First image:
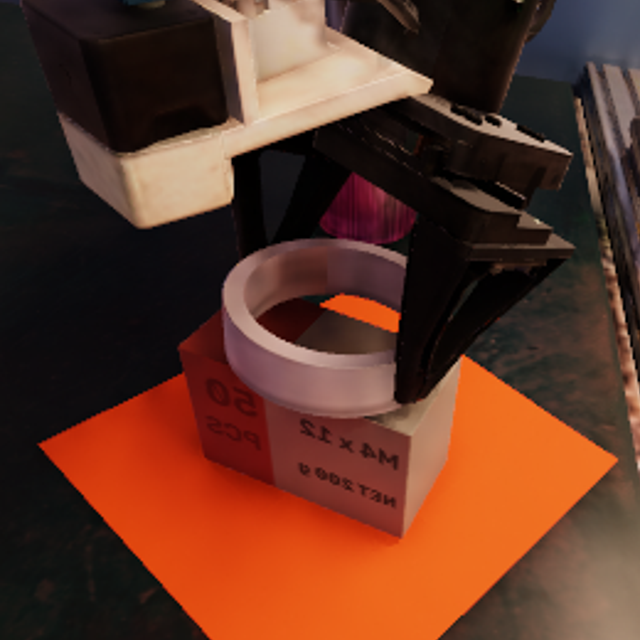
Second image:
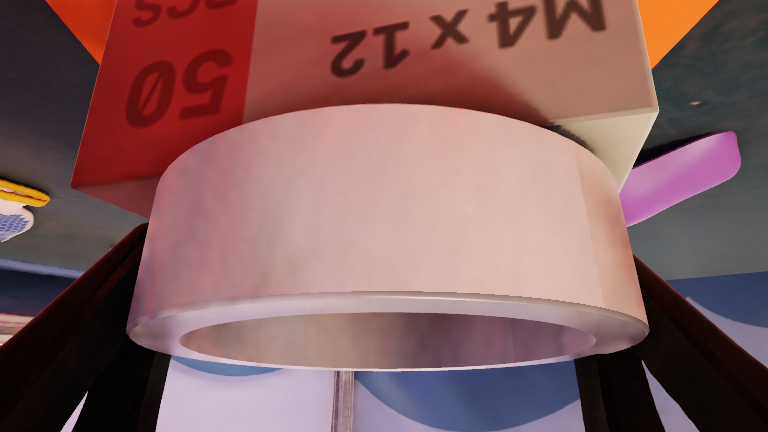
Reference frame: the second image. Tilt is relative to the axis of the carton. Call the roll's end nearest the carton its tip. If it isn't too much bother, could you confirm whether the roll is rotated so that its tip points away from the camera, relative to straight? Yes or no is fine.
Yes

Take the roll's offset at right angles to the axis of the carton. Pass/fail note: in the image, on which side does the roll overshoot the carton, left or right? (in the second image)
Right

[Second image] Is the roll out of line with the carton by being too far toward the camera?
Yes
